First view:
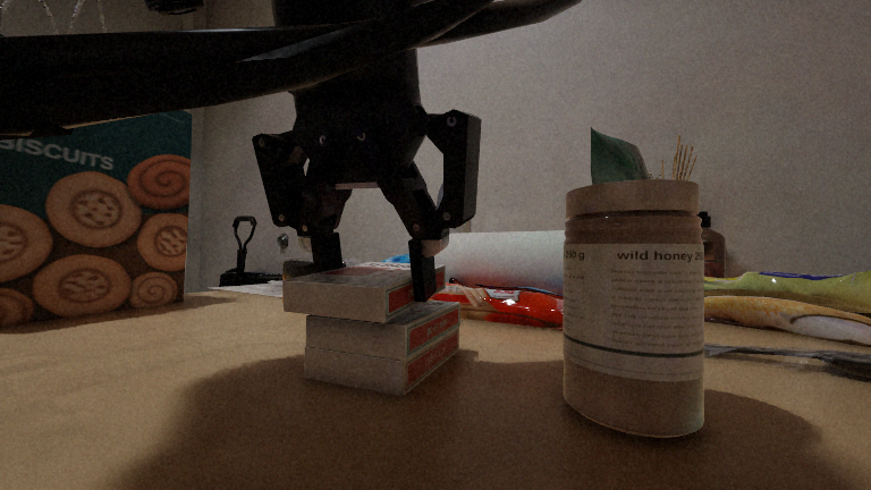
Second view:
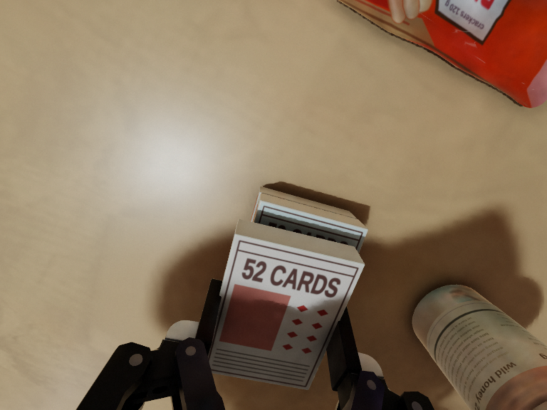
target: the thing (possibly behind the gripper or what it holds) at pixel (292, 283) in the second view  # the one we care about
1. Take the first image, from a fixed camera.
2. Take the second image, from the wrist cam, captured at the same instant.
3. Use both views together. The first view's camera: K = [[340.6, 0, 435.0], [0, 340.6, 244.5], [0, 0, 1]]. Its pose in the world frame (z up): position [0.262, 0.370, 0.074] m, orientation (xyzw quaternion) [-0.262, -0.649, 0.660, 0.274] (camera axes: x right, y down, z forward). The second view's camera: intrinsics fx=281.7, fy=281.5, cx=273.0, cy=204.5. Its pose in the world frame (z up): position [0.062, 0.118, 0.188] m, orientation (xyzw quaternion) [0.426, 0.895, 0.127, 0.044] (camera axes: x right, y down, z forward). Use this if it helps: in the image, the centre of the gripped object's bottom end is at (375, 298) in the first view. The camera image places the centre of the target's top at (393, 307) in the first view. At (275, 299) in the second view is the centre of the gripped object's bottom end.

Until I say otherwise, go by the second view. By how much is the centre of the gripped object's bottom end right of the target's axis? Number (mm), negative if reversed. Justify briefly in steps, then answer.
Leading end at (275, 299), target at (292, 283)
Gap along the axis ≈ 6.5 mm
Pushed straight on, it lands at (275, 293)
Its miss has a component of 18.2 px left
Scale that way ≈ 1.65 px/mm
Offset = 18.2 / 1.65 = 11.0 mm
=> -11.0

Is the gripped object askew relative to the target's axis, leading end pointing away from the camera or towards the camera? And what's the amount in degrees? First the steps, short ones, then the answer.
If it were straight, the gripped object would be seen about 34° from end-on
It's seen about 39° from end-on
Its back end leans 39 - 34 = 5° away from the camera, so its leading end points towards the camera
=> 5 degrees towards

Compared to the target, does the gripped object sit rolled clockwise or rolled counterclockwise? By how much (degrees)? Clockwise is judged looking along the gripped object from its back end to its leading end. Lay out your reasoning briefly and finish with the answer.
Across its leading end, its midline runs from (220, 287) to (327, 310)
Matched to the target, that would run from (220, 287) to (327, 311)
So it's rolled about 1° counterclockwise
=> 1 degree counterclockwise

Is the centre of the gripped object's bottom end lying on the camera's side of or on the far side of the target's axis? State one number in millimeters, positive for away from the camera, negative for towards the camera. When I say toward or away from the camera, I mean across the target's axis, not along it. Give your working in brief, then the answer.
The second view: leading end at (275, 299), target at (292, 283)
The first view: leading end at (375, 298), target at (393, 307)
Let g be the gap along the axis, d the offset away from the second view's camera, and s the offset to the right in the second view
s ≈ -11.0 mm
In the second view it looks 7.2 mm out along the axis: 0.52 g + 0.85 d + 0.05 s = 7.2
In the first view it looks 5.8 mm out along the axis: 0.99 g - 0.16 d - 0.02 s = 5.8
Solving: g = 6.5 mm, d = 5.2 mm
=> 5.2
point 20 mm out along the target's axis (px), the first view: (393, 277)
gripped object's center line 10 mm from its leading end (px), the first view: (375, 283)
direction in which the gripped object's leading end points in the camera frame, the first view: [0.01, 1.00, 0.07]
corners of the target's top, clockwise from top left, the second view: (259, 199), (369, 228), (319, 354), (221, 333)
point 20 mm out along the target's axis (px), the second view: (295, 303)
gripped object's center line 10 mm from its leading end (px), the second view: (275, 311)
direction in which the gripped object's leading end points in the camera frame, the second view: [-0.02, -0.35, 0.94]
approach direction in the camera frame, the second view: [-0.03, -0.26, 0.96]
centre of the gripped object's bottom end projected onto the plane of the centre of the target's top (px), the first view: (375, 308)
